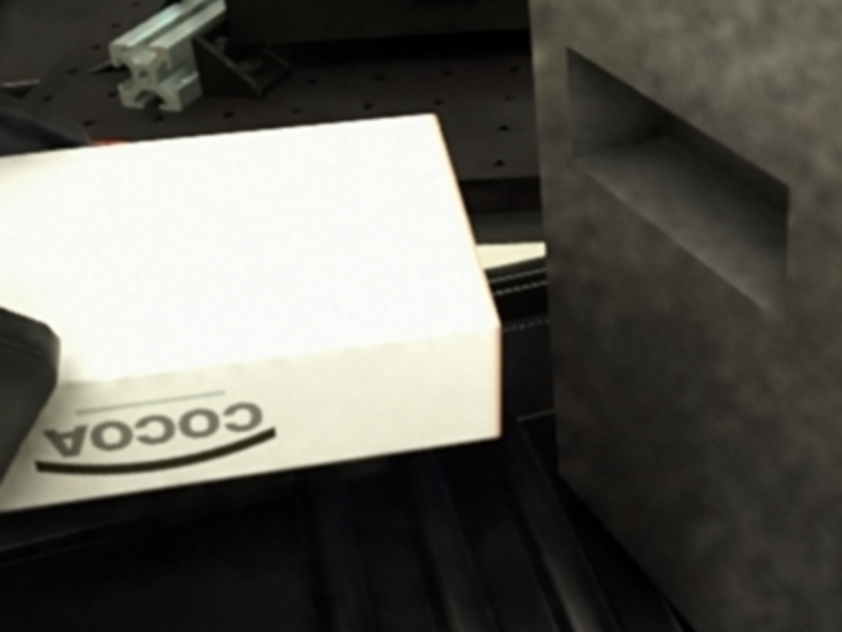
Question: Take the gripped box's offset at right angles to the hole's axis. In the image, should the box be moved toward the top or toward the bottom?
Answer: Top
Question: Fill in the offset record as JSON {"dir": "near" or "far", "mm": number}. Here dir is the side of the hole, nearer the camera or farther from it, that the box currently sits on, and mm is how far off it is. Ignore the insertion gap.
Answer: {"dir": "far", "mm": 11.2}
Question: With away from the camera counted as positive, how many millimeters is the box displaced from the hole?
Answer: 11.2 mm
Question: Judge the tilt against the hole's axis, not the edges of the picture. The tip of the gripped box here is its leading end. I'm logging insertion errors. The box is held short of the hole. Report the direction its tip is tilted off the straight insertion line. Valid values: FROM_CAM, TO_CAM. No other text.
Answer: TO_CAM
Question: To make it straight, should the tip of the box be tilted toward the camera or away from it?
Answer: The tip should be tilted 12.2° away from the camera.
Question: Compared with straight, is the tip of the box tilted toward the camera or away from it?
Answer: The tip is tilted 12.2° toward the camera.
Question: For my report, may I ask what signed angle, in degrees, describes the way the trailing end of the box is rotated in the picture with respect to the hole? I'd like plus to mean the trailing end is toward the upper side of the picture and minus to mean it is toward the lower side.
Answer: +11.5°
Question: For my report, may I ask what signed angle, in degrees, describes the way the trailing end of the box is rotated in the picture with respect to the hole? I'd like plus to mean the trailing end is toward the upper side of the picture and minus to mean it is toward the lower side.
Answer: +11.5°
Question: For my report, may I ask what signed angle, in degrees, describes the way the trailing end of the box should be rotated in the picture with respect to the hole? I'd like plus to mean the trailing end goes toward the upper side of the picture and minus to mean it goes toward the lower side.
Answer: -11.5°
